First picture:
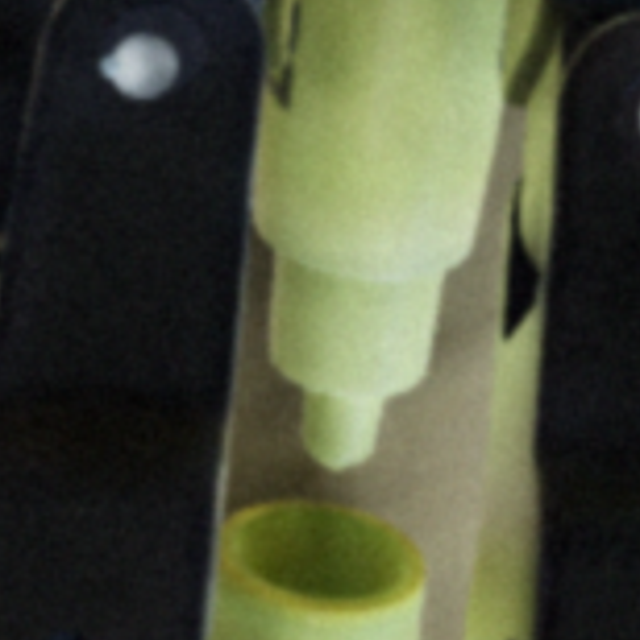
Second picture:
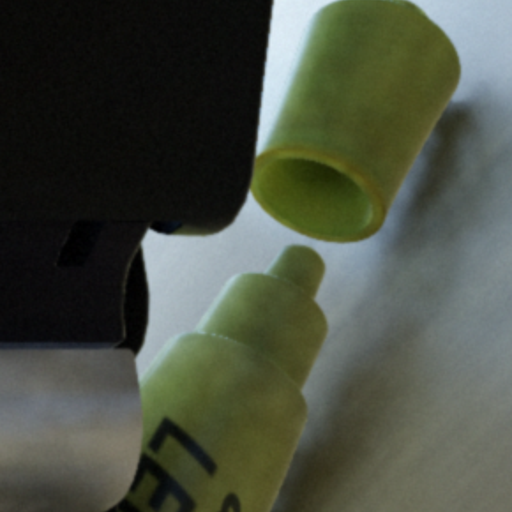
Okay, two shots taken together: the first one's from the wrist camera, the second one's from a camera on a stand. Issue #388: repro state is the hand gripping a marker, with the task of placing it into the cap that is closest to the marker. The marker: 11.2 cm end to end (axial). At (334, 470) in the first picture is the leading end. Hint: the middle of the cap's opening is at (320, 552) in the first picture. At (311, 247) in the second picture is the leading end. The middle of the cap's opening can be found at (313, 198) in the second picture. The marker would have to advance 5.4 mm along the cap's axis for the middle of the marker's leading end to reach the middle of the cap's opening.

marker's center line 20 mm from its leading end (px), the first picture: (364, 220)
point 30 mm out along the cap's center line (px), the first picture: (376, 161)
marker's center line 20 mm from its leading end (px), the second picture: (230, 389)
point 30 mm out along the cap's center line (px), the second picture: (206, 425)
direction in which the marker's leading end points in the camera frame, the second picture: [0.51, -0.73, 0.46]
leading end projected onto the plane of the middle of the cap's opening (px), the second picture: (328, 209)
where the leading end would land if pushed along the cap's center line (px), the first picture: (324, 538)
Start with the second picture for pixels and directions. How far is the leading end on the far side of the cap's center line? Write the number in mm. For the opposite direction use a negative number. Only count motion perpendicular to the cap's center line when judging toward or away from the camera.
0.9
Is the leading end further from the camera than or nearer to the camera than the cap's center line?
further
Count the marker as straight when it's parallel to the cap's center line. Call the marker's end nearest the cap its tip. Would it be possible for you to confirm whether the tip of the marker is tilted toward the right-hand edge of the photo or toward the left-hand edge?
It is tilted toward the right-hand edge.
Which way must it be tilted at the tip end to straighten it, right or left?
left
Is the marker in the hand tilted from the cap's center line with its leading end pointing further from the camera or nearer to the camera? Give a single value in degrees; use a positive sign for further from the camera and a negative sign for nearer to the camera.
3
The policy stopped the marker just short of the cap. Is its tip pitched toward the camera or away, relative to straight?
Its tip is pitched away from the camera.
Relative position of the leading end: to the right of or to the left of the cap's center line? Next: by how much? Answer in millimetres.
1.9 mm right
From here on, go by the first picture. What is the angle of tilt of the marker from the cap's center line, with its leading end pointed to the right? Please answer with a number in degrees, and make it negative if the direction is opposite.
1
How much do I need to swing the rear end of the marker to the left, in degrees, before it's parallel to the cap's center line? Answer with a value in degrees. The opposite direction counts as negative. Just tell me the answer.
-1
